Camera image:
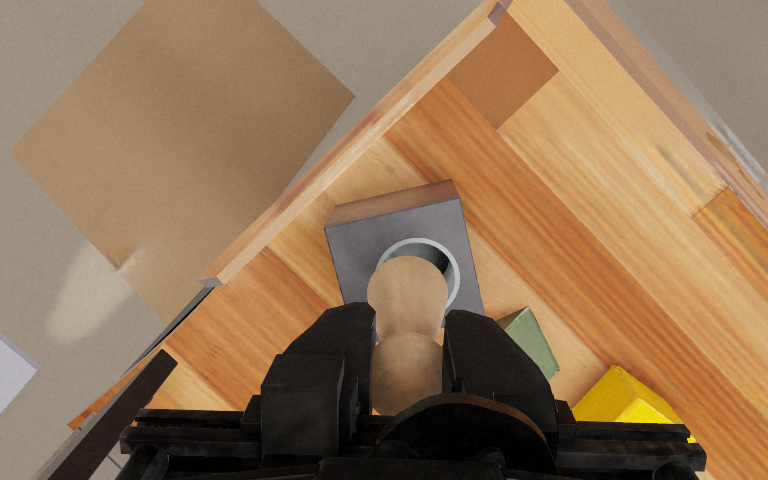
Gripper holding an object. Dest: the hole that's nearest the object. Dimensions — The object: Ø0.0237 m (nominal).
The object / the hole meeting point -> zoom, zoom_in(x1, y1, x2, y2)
zoom_in(240, 170, 540, 470)
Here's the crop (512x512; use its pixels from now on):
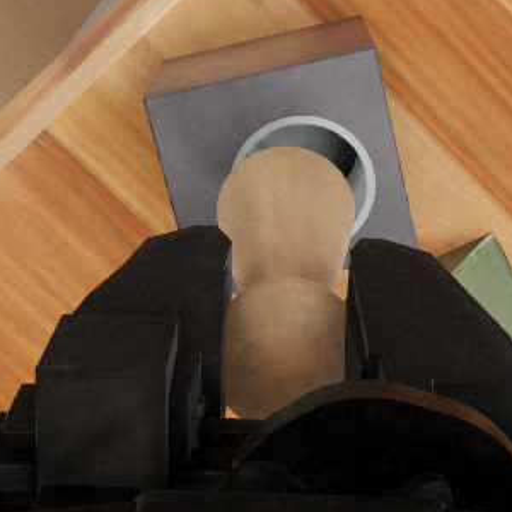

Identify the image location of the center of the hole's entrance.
(302, 186)

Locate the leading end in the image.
(285, 211)

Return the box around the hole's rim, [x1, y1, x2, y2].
[237, 123, 367, 247]

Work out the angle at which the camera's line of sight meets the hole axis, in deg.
17.4°

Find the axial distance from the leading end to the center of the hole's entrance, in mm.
21.7 mm

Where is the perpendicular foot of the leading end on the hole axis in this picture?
(304, 223)

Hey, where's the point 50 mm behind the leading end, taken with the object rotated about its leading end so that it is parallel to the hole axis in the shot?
(287, 334)

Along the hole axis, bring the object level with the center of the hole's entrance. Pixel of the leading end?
(285, 174)

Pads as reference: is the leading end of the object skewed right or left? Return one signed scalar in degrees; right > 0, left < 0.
-0.2

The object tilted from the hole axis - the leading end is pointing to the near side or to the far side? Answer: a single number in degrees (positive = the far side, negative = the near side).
-2.9

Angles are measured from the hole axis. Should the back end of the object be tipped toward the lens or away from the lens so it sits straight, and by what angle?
Toward the lens, 2.9°

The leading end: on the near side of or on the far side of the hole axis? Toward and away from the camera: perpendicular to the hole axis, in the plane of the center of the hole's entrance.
Near side

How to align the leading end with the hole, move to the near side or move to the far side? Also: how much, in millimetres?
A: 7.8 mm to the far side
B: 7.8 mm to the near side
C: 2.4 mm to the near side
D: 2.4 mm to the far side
D

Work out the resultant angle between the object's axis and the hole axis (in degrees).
2.9°
